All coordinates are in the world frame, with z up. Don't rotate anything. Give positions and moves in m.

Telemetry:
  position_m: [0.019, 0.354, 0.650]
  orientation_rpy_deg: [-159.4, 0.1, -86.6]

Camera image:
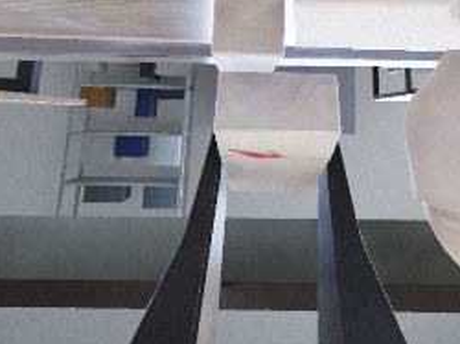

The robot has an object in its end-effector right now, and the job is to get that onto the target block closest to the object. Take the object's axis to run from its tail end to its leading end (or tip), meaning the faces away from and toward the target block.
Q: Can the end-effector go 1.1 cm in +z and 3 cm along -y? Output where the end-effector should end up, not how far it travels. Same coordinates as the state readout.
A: [0.019, 0.324, 0.661]
